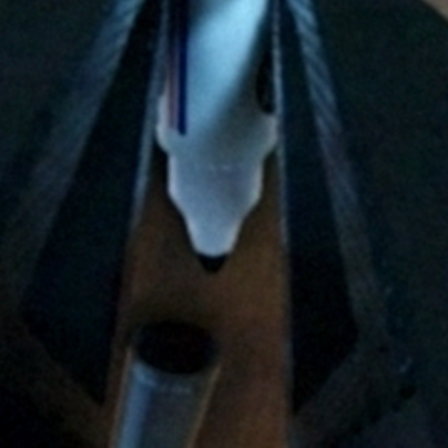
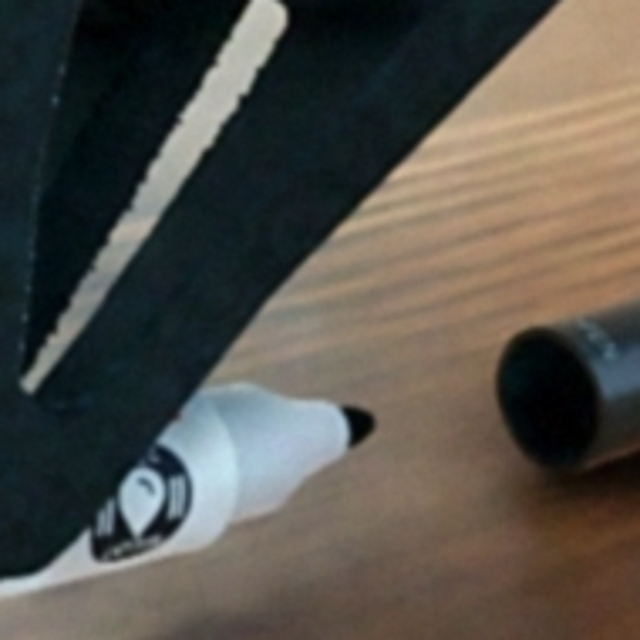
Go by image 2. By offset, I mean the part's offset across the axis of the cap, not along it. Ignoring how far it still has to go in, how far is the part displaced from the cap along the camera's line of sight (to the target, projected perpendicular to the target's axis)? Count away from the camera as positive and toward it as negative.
+1.3 mm
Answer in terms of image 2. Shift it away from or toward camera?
Toward
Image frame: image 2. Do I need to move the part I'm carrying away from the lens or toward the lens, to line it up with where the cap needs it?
I need to move it toward the lens.
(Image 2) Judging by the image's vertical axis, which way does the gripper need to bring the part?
Down
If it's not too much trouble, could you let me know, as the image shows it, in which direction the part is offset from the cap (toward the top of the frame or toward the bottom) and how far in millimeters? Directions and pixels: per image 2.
Toward the top of the frame, 3.5 mm
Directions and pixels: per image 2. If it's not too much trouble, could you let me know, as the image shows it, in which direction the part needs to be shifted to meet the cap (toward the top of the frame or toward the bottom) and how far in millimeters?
Toward the bottom of the frame, 3.5 mm
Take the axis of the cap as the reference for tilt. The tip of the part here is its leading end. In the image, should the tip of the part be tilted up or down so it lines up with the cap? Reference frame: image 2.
up
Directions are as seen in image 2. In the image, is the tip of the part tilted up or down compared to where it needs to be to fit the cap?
down
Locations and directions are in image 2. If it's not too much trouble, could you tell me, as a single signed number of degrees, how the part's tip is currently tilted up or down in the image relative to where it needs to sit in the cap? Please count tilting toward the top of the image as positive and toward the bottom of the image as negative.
-3.3°
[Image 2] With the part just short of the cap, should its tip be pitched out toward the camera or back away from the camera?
Out toward the camera
